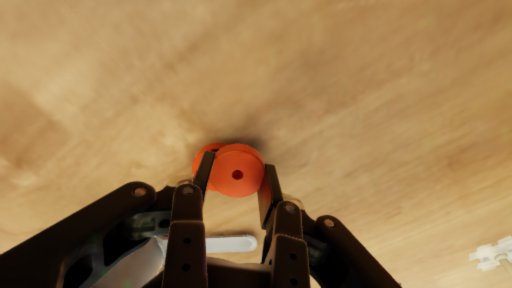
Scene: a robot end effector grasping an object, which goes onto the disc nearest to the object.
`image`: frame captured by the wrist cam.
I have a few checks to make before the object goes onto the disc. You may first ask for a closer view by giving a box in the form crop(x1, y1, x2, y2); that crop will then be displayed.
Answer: crop(160, 90, 330, 260)
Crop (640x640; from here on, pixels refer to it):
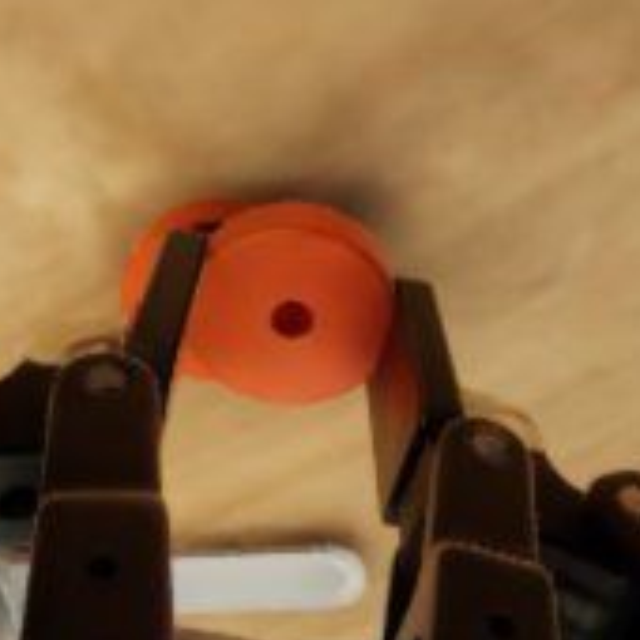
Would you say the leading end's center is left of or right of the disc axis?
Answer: Right
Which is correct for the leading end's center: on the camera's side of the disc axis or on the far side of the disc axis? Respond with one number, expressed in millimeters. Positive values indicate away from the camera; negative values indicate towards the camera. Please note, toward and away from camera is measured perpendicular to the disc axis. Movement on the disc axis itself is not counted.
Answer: -8.0
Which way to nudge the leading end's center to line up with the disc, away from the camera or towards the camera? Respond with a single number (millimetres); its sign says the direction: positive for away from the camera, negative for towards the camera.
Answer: 8.0
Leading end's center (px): [293, 290]
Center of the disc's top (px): [217, 308]
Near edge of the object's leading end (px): [309, 200]
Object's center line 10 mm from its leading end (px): [291, 322]
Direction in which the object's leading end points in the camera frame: [-0.04, -0.45, 0.89]
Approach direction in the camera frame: [-0.03, -0.47, 0.88]
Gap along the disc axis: 2.5 mm
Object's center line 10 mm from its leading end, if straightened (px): [290, 323]
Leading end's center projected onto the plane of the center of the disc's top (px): [293, 282]
